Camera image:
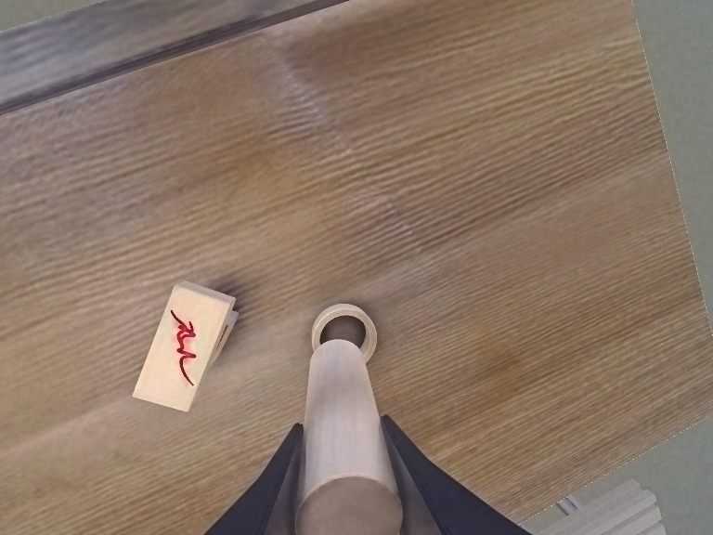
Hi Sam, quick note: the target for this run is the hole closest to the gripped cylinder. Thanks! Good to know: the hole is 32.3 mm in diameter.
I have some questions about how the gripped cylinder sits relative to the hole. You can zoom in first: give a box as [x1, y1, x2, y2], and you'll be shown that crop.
[160, 185, 510, 535]
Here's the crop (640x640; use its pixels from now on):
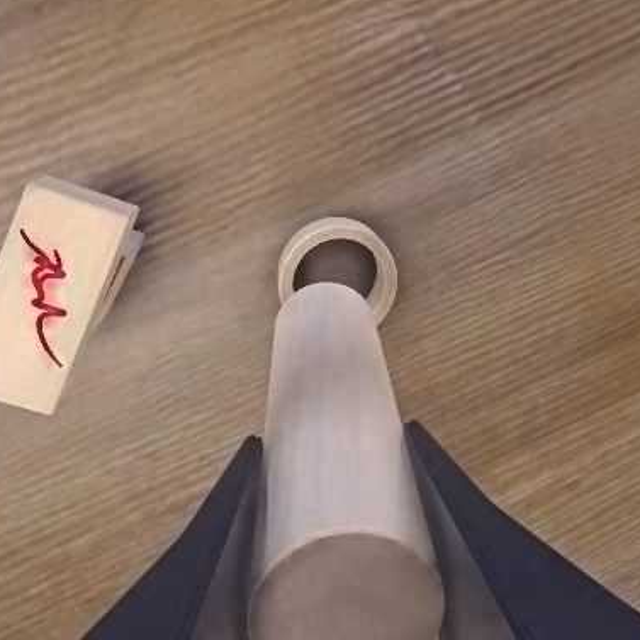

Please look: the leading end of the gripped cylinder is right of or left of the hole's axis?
left

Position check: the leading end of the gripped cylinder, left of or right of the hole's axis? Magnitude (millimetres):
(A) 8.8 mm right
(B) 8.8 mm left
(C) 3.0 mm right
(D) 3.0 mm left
B

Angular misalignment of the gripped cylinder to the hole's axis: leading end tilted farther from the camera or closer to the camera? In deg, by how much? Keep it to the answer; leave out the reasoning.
4° closer

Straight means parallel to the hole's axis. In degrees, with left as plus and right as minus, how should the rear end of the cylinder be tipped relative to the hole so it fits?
-5°

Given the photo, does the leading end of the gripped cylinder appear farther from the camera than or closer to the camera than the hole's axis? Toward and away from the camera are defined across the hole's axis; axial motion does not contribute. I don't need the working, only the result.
farther

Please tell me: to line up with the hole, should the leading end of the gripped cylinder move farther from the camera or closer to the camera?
closer

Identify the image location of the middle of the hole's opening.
[339, 284]

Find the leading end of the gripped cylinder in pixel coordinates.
[325, 329]

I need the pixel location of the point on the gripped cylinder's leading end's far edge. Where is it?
[340, 372]

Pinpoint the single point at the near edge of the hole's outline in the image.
[324, 240]

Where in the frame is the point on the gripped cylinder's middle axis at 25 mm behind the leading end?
[328, 375]

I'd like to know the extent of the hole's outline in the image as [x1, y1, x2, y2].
[291, 237, 385, 330]

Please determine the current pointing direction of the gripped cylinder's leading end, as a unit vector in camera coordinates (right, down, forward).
[-0.09, -0.18, 0.98]

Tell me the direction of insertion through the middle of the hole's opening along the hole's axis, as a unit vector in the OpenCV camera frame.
[-0.16, -0.10, 0.98]

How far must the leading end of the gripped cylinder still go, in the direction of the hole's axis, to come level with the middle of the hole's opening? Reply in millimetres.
30.2 mm

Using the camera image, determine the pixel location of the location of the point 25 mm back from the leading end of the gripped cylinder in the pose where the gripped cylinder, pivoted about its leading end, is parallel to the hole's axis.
[335, 367]

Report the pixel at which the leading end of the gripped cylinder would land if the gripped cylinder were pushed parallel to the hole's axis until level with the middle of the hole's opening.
[316, 295]

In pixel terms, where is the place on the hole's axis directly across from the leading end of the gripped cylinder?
[351, 316]
